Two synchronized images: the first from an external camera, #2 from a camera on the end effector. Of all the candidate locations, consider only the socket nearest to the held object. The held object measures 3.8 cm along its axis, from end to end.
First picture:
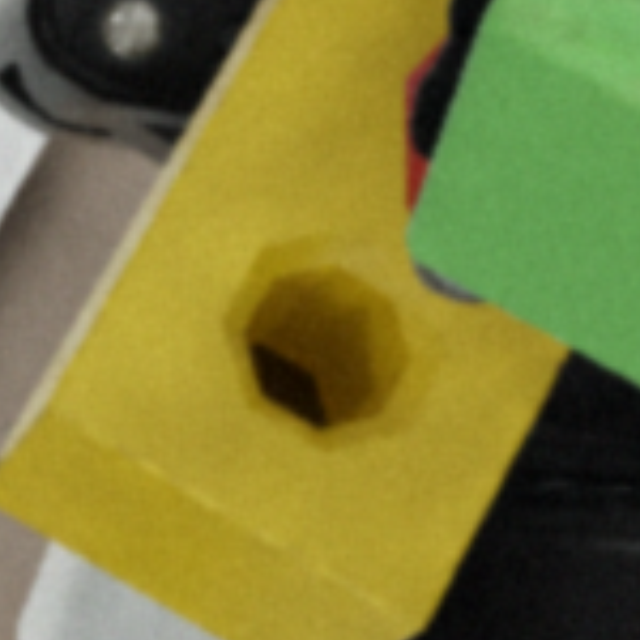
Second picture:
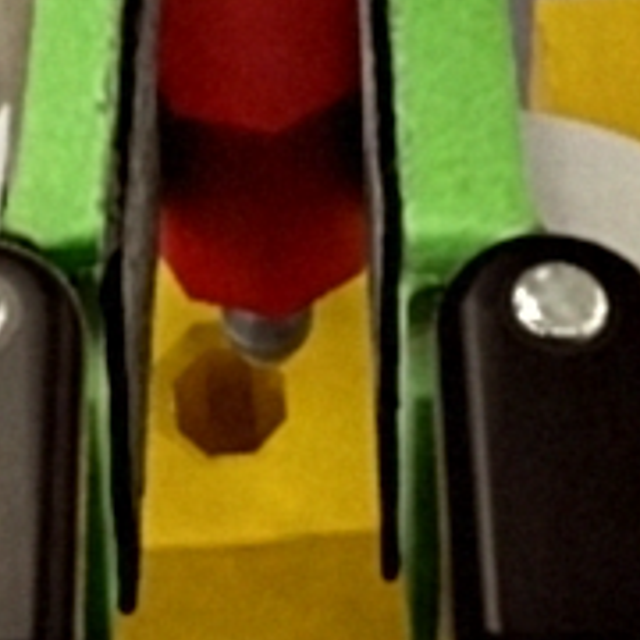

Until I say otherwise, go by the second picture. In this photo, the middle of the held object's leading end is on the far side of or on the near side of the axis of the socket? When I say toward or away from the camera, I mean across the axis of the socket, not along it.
near side
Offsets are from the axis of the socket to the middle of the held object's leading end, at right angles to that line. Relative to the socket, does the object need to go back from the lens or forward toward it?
Back from the lens, 2 mm.
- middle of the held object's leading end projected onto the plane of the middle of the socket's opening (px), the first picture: (396,309)
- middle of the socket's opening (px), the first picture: (334,339)
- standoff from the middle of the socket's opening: 9 mm
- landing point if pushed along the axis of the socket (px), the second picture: (273,414)
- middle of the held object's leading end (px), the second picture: (268,347)
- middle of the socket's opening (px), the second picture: (228,390)
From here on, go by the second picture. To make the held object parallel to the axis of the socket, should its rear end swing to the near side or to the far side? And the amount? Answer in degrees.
far side, 1 degree
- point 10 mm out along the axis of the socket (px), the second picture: (221,315)
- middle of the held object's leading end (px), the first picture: (444,263)
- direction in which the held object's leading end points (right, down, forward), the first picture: [-0.24, 0.25, 0.94]
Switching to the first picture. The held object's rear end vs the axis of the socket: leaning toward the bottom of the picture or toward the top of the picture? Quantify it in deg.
0 degrees
